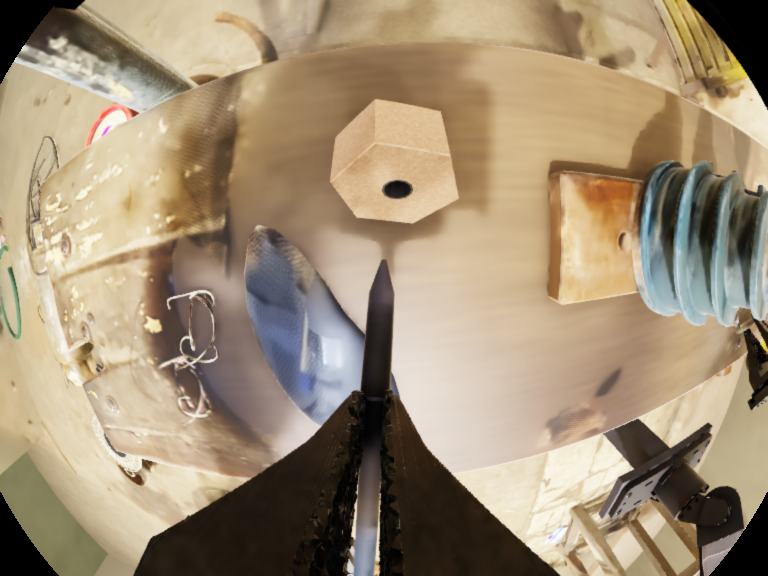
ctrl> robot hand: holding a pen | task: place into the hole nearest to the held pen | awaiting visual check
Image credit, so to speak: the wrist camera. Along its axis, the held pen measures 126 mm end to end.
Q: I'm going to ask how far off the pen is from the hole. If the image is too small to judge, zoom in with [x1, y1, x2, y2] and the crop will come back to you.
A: [240, 130, 490, 380]
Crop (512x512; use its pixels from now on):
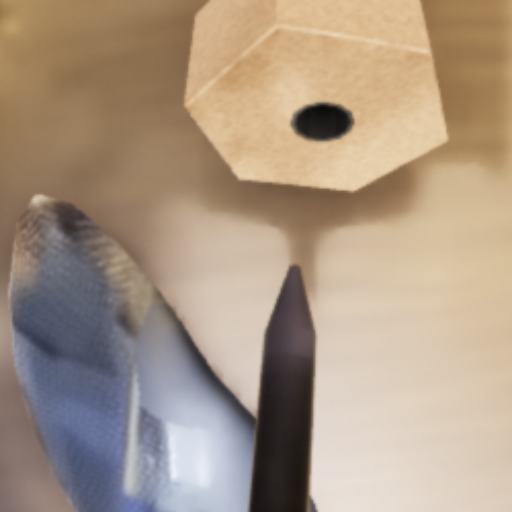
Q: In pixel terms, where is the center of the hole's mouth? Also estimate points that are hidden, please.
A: (322, 122)
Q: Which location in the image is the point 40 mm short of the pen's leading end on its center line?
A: (279, 498)
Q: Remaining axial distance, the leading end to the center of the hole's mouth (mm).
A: 32.5 mm
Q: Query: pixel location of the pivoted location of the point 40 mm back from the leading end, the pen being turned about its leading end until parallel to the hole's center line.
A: (297, 498)
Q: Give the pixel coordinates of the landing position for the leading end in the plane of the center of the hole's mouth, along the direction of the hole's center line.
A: (292, 123)
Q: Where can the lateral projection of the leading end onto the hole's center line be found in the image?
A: (328, 266)
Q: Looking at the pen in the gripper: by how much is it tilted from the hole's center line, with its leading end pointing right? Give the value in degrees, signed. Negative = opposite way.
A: 4
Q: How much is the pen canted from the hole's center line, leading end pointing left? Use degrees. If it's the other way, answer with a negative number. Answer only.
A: -4
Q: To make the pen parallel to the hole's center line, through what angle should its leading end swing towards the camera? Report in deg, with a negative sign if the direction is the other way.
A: -3
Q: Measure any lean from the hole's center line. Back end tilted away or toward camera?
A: away
